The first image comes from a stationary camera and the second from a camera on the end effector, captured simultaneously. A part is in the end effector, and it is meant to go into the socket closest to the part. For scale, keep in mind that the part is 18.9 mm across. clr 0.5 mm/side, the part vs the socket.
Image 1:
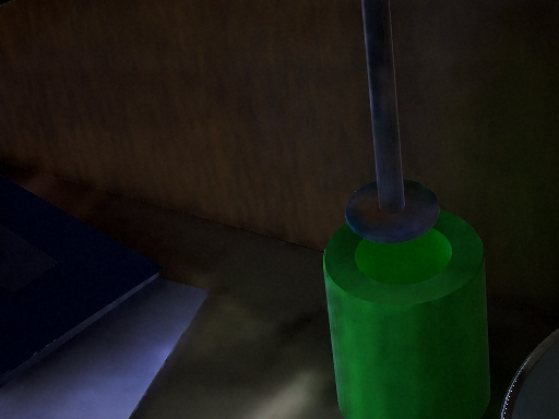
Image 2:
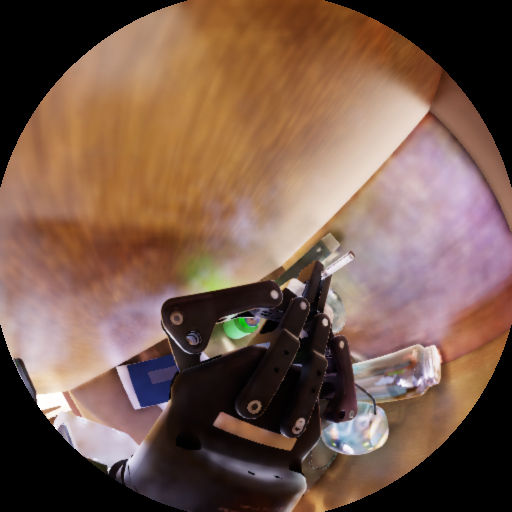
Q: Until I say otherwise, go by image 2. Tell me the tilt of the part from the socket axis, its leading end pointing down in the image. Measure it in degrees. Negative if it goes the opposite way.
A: -1
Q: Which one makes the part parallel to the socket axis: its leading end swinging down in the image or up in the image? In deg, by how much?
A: down, 1°
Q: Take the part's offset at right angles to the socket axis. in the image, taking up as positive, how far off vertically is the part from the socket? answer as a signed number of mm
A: -2 mm
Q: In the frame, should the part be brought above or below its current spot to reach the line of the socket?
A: Above
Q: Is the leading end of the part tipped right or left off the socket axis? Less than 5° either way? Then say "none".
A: none
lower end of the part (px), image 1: [392, 214]
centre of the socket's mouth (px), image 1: [403, 253]
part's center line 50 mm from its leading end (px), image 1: [376, 7]
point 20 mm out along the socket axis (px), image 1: [397, 176]
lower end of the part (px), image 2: [251, 318]
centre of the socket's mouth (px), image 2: [246, 319]
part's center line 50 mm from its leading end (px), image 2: [276, 304]
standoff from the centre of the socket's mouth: 12 mm
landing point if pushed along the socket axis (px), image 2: [247, 321]
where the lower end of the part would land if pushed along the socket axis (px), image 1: [396, 258]
